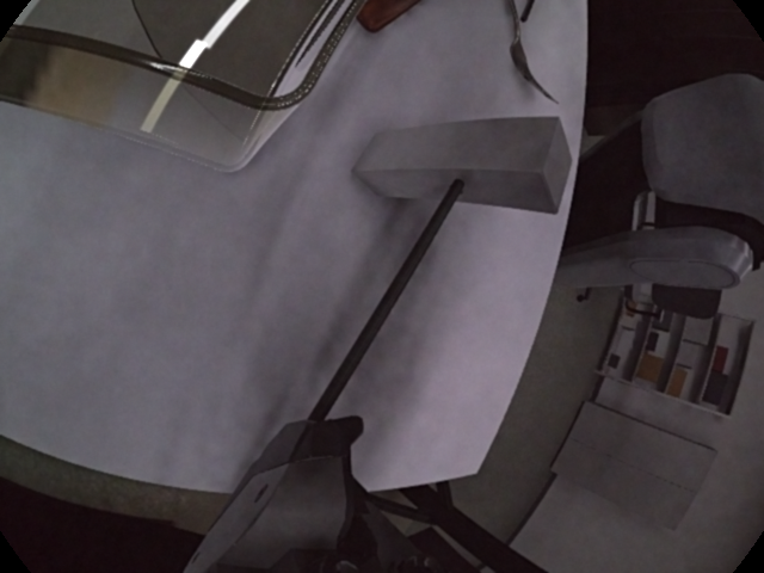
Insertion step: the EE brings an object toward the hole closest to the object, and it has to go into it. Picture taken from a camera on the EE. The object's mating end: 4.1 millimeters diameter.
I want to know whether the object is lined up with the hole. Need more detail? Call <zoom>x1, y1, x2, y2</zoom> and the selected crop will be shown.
<zoom>390, 140, 510, 260</zoom>
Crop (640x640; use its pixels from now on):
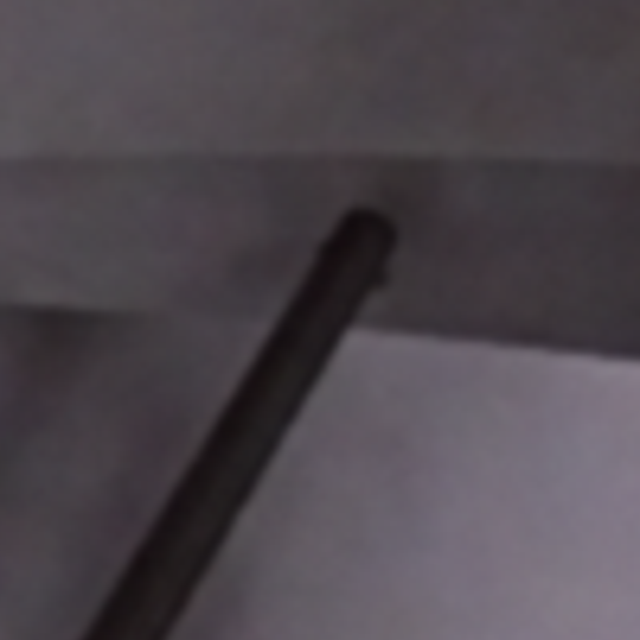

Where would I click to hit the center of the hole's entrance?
(352, 264)

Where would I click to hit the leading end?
(376, 218)

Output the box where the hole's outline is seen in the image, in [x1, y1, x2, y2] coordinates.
[316, 240, 389, 289]

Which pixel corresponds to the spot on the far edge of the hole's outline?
(344, 281)

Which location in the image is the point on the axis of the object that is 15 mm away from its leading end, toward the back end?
(266, 402)

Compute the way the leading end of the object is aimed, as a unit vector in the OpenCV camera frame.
[0.52, -0.85, 0.11]

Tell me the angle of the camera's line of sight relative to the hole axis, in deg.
61

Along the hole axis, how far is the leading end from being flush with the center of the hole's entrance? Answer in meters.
0.0003 m

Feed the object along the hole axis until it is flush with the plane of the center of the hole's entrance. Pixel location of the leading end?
(378, 214)

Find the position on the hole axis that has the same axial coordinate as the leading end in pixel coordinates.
(350, 268)

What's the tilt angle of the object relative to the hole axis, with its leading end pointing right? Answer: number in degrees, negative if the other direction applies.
+4

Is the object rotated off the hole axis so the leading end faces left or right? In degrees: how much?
4° right

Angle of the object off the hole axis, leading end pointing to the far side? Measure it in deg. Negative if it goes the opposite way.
0

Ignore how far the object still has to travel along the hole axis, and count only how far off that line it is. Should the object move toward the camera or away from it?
away

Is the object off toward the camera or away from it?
toward
